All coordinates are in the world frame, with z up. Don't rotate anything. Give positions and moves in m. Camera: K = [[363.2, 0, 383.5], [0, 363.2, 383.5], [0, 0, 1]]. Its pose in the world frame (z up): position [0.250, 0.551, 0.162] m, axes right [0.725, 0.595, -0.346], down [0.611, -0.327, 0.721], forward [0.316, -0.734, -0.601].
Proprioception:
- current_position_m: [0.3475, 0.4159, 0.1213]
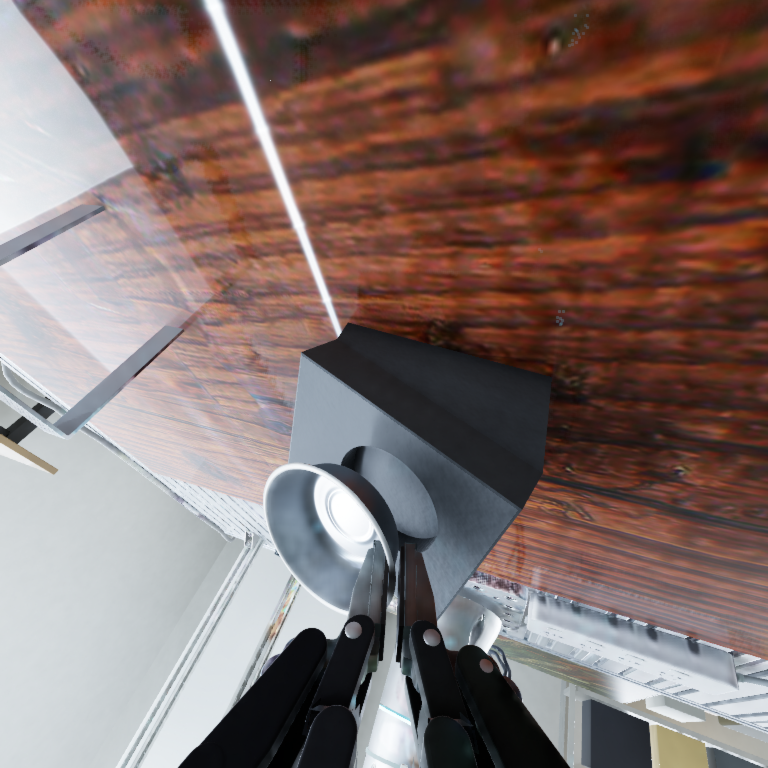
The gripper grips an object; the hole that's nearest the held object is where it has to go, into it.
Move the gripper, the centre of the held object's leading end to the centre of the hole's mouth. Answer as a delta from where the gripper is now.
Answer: [0.0208, -0.0096, -0.0202]
